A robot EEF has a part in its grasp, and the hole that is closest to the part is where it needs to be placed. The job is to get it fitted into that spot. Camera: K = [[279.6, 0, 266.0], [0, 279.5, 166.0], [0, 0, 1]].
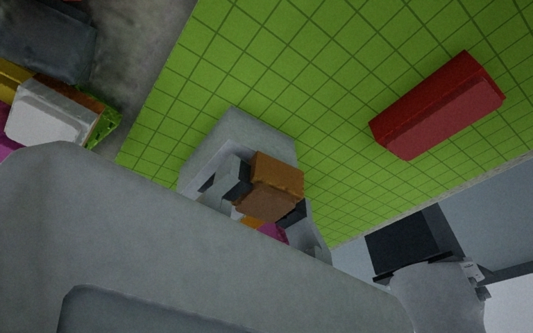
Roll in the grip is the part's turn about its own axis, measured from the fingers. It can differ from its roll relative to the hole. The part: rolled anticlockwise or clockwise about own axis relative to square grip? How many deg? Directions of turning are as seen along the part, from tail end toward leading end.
Anticlockwise, 10 deg
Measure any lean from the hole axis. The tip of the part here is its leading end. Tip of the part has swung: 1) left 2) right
2
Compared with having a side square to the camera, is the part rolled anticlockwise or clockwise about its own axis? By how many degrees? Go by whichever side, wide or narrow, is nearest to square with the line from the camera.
Clockwise, 27 deg
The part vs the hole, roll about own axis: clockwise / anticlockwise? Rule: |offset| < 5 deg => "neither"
Anticlockwise
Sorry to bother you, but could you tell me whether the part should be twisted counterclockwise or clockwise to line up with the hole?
Clockwise
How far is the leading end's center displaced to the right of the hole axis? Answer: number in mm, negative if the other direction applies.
23.0
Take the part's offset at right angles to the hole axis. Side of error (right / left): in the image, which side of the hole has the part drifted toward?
Right
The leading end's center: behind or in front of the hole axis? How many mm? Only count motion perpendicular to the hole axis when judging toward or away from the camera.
In front, 17.4 mm
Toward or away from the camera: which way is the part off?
Toward the camera
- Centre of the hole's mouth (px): [231, 187]
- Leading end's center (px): [267, 175]
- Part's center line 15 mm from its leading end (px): [265, 195]
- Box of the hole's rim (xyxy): [196, 164, 267, 206]
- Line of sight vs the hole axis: 54 deg
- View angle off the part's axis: 51 deg
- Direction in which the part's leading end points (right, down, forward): [0.08, -0.76, 0.65]
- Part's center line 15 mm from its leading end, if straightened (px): [269, 195]
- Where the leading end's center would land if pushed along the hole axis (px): [267, 170]
